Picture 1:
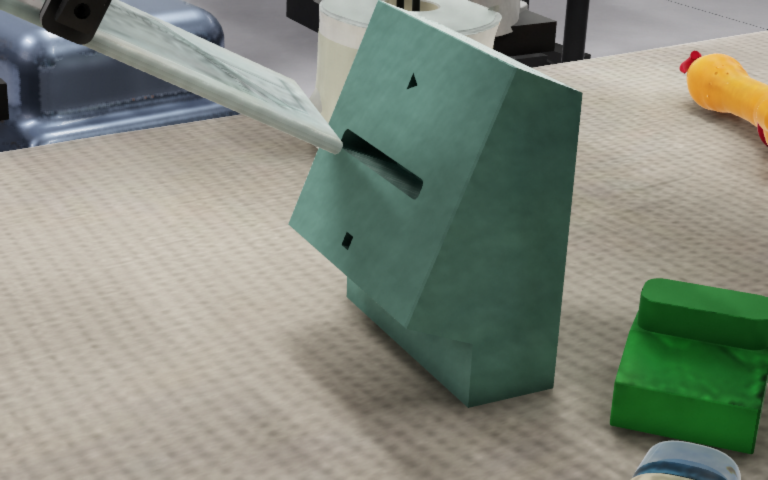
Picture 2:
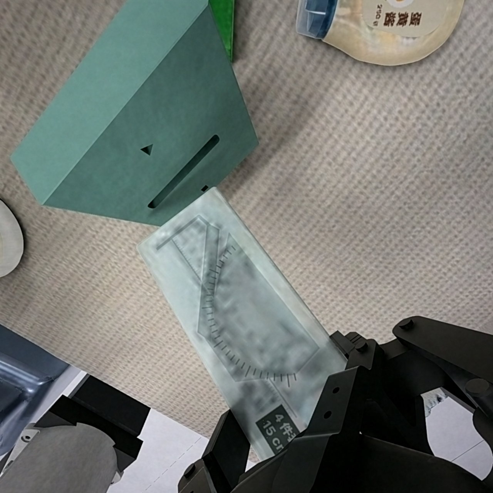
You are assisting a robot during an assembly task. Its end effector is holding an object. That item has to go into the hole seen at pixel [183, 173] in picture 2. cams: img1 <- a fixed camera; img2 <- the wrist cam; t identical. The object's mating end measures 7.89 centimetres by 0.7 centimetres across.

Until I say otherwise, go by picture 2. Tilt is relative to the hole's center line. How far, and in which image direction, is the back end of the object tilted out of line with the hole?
4° to the left

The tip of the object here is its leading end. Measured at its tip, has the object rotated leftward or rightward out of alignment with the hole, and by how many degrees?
Rightward, 4°

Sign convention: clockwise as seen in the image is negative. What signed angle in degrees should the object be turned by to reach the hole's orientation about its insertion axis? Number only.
8

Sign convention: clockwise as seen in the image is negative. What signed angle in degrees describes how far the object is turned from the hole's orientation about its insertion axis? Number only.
-8

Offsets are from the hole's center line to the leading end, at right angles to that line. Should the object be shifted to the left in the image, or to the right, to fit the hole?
It should be shifted to the right.

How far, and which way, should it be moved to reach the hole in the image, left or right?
26 mm right

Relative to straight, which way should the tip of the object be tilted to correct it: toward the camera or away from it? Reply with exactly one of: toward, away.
toward

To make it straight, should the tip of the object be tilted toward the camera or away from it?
The tip should be tilted 4° toward the camera.

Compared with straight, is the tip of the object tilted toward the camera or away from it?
The tip is tilted 4° away from the camera.
